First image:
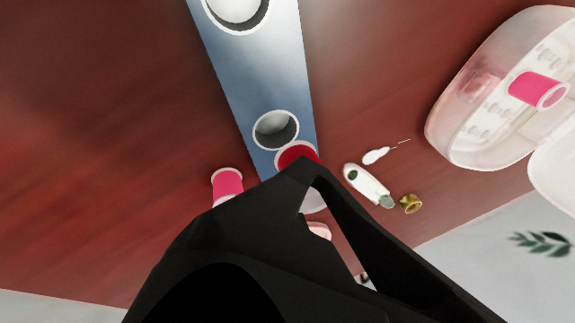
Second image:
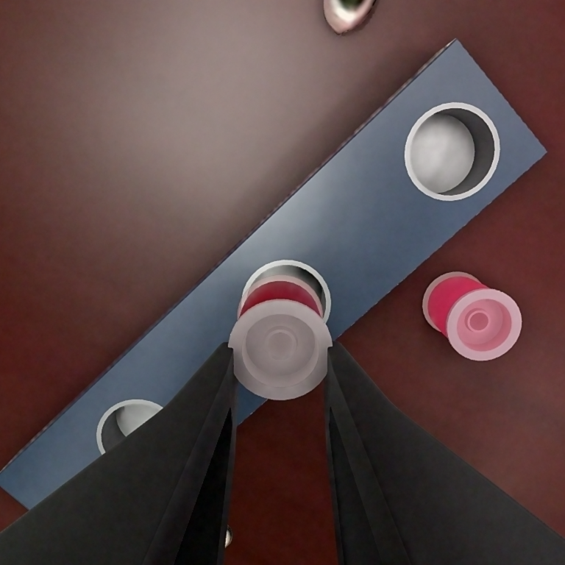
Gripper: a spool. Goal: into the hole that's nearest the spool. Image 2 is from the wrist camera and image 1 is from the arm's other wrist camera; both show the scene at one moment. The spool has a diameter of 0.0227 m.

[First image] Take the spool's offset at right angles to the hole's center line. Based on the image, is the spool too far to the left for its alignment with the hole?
No
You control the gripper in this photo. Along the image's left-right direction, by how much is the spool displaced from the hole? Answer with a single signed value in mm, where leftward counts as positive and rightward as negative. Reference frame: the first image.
-4 mm
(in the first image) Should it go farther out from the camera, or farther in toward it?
Farther in toward the camera, 1 mm.
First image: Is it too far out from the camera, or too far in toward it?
Too far out from the camera, 1 mm.
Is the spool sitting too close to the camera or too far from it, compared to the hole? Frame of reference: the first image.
Too far
